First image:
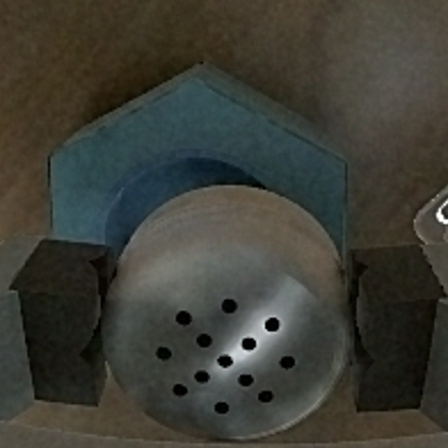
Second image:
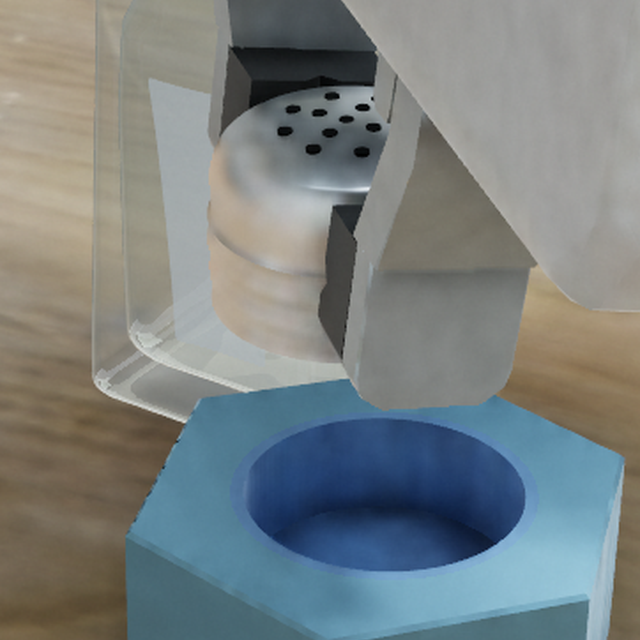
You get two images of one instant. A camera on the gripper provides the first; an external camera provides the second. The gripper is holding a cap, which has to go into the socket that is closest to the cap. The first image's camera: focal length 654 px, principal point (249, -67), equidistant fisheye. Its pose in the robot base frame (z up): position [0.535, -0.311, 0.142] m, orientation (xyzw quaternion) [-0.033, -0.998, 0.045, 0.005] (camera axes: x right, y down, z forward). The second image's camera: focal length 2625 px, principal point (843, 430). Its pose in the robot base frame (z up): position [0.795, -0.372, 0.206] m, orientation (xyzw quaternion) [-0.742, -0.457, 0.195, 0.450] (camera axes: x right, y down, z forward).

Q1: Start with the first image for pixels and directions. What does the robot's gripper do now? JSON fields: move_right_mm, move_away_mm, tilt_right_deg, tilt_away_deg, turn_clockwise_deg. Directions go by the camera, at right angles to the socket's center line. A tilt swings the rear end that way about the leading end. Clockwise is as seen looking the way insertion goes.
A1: {"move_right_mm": -6.5, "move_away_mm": 3.3, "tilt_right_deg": 1, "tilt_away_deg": 4, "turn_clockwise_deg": 0}
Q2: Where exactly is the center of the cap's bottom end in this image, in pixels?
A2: (231, 290)
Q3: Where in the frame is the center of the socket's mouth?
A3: (196, 244)
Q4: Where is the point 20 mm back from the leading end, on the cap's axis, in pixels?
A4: (226, 351)
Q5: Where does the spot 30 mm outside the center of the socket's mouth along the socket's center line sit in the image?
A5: (180, 320)
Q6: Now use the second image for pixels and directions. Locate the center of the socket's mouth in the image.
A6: (386, 491)
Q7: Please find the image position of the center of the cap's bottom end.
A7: (353, 289)
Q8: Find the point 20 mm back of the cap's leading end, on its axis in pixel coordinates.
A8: (347, 138)
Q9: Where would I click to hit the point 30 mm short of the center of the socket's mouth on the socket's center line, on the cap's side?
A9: (394, 275)
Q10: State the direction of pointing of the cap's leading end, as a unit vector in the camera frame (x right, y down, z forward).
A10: [-0.07, 0.83, 0.55]
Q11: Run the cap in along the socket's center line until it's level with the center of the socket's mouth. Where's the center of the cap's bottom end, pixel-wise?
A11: (348, 465)
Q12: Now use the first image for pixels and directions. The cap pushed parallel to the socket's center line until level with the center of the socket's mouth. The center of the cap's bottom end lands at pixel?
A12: (233, 232)
